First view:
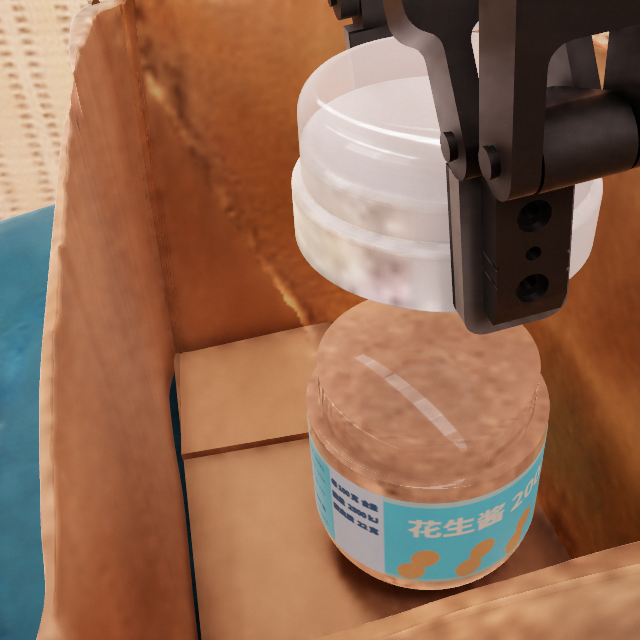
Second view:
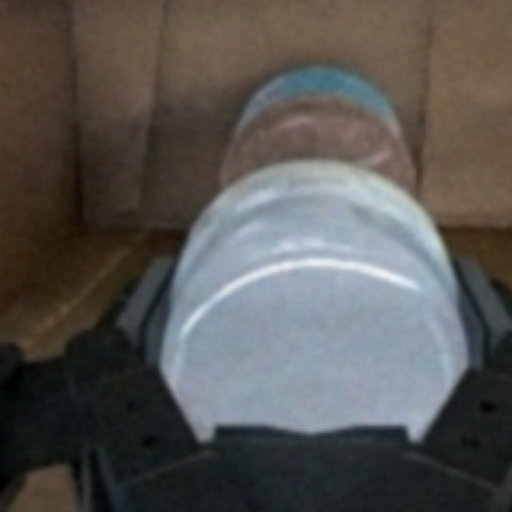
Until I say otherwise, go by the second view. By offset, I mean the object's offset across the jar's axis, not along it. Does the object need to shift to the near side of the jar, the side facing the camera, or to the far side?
near

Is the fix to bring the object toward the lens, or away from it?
Toward the lens, 2.6 mm.

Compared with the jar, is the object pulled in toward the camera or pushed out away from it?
Pushed out
